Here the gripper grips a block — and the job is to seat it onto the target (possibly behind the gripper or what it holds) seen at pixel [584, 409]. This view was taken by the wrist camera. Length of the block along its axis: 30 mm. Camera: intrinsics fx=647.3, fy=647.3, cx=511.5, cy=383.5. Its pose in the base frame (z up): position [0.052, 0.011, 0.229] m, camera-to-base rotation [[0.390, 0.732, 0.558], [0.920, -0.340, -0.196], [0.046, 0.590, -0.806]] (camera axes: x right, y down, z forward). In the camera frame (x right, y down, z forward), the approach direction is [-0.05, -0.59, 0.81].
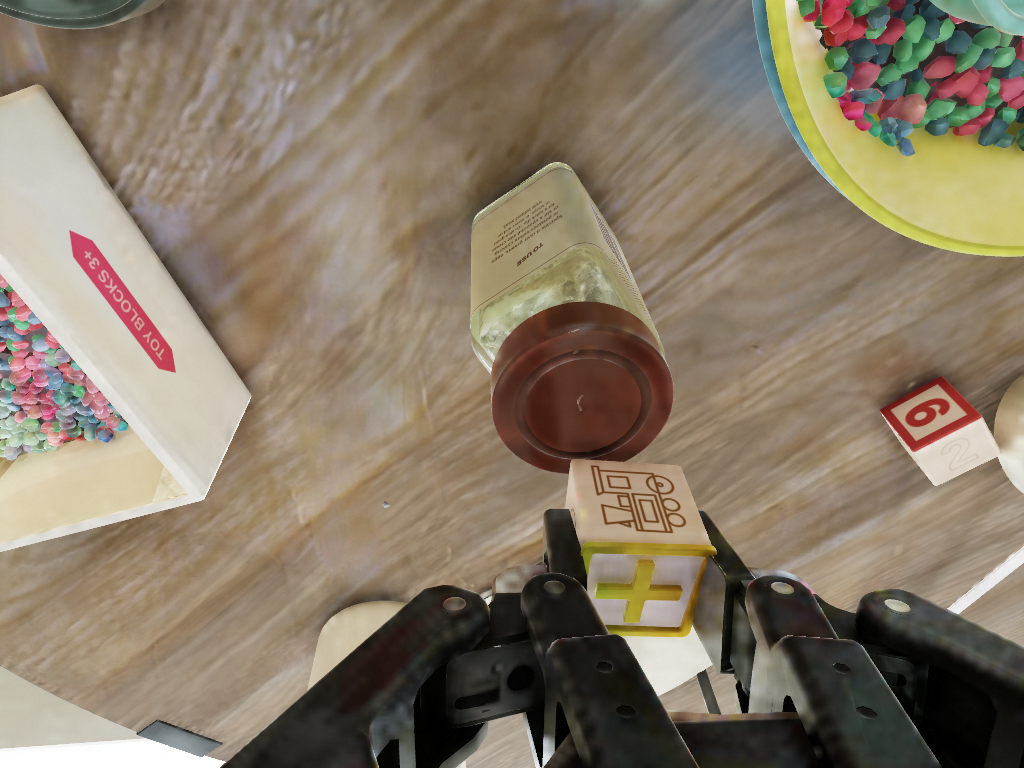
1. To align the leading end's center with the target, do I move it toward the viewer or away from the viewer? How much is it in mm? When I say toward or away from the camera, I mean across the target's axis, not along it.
Toward, 30.1 mm
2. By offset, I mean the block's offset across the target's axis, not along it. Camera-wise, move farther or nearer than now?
Nearer
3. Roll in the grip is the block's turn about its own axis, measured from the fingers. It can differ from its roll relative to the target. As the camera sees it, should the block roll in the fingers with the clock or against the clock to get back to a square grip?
against the clock
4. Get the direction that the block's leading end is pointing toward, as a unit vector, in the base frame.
[0.10, 0.00, -1.00]
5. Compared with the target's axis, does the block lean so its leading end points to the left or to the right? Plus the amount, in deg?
Right, 1.0 degrees
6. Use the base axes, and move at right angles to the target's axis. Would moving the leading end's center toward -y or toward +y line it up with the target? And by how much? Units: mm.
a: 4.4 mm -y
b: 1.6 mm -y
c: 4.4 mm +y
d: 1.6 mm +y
d
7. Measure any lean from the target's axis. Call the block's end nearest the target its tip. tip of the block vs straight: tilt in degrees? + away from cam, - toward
+5.6°
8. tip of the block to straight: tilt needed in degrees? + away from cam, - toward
-5.6°
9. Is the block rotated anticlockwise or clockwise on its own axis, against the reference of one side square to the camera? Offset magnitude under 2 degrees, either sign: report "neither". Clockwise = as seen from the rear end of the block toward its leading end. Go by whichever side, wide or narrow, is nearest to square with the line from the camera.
Clockwise
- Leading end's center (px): (618, 504)
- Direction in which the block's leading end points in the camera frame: [-0.01, -0.52, 0.86]
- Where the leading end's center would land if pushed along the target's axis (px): (615, 491)
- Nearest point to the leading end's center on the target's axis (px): (586, 421)
